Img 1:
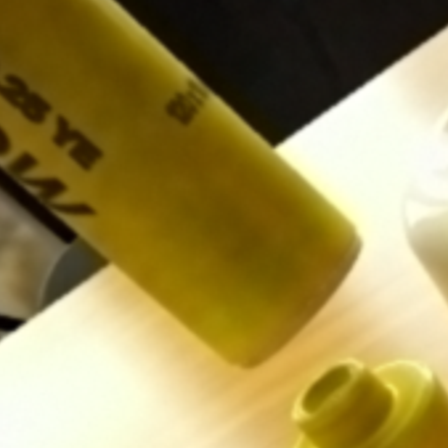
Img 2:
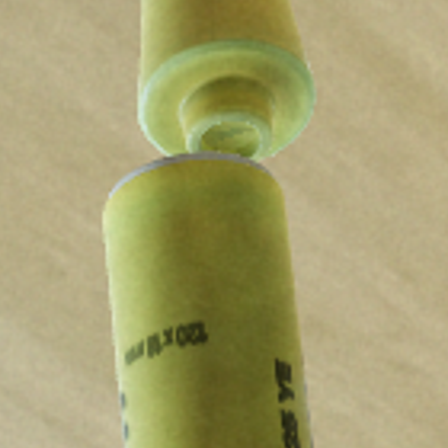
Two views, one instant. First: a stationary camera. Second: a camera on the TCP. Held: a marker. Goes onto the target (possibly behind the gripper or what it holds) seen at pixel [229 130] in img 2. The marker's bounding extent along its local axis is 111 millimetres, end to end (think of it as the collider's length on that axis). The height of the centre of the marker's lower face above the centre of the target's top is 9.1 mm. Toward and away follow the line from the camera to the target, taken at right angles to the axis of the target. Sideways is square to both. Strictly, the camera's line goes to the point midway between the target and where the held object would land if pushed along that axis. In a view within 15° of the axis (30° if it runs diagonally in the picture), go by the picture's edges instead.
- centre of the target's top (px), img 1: [337, 402]
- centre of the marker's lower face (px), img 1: [303, 304]
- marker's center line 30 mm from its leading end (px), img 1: [49, 76]
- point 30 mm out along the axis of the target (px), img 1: [121, 170]
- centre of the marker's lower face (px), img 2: [192, 197]
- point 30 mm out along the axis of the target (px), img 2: [255, 354]
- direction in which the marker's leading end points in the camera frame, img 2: [-0.01, -0.90, 0.44]
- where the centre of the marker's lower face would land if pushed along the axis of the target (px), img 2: [185, 133]
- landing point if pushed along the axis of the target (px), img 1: [361, 369]

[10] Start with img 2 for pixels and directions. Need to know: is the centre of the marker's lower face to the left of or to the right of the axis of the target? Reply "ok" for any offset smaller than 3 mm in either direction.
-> left

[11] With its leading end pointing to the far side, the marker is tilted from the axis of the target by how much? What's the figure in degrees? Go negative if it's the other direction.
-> -11

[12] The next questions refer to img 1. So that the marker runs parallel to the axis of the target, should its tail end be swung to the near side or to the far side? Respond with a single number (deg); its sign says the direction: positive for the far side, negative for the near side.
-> -10

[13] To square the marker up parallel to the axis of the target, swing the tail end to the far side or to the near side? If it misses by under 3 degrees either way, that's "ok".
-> near side

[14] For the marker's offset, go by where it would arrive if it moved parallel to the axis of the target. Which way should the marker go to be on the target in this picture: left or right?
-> left
